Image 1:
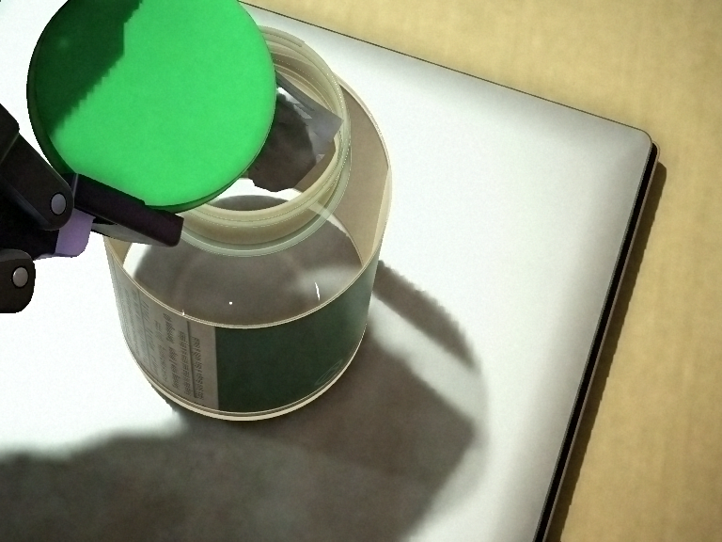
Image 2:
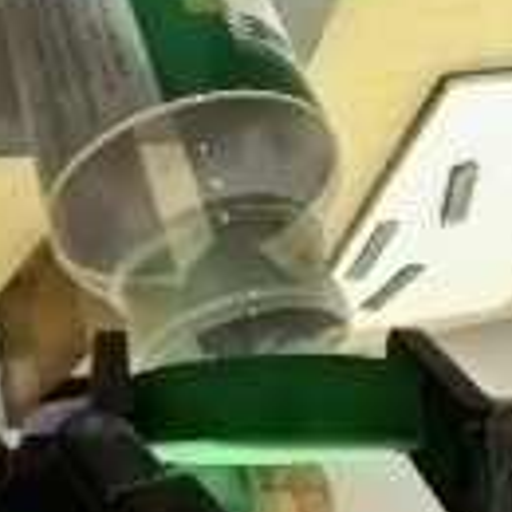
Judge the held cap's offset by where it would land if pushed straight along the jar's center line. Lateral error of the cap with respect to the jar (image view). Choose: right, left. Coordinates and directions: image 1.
Left
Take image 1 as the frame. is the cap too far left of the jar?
yes
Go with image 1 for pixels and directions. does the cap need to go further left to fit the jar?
no
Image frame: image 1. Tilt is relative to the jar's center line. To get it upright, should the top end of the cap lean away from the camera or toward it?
away
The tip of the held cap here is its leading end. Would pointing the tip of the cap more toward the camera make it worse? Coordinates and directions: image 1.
No
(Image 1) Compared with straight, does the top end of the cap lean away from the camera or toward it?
toward
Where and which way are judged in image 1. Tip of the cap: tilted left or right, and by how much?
Left by 9°
